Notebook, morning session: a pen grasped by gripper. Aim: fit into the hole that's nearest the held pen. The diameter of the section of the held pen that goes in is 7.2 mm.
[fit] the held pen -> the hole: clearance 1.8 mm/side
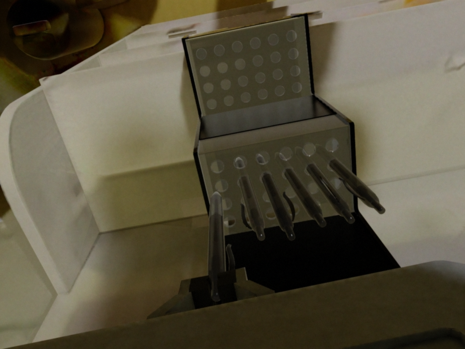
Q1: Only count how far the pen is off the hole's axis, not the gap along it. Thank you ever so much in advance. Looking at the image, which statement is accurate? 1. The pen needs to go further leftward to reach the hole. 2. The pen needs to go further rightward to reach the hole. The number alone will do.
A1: 2
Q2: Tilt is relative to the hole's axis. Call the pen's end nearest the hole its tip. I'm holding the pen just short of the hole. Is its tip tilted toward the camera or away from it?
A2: Away from the camera.
